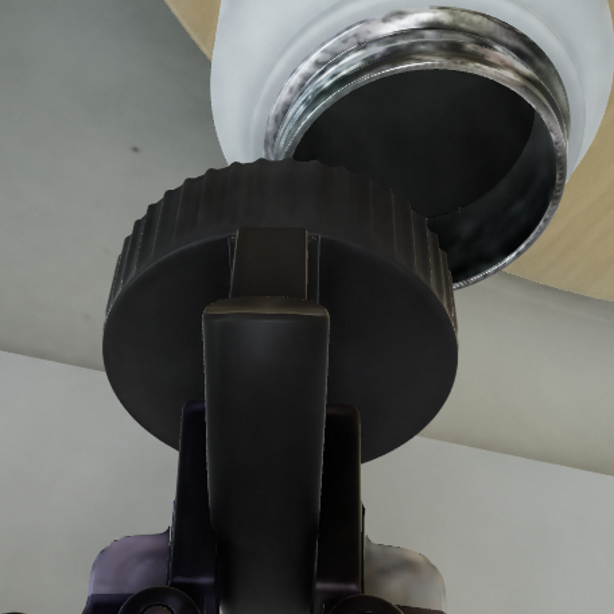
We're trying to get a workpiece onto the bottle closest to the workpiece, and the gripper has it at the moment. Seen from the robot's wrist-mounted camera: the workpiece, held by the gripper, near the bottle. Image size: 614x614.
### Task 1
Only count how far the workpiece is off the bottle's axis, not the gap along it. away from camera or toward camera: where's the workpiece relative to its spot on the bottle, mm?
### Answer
away from camera, 13.3 mm

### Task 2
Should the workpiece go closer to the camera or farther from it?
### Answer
Closer
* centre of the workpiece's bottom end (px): (280, 298)
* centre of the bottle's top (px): (418, 193)
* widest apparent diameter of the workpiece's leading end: 336 px
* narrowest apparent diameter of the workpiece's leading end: 251 px
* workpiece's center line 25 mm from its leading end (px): (275, 388)
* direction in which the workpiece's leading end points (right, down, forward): [0.08, -0.73, 0.68]
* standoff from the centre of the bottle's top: 14.6 mm
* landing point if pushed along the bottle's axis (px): (282, 253)
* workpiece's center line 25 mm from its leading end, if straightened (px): (276, 388)
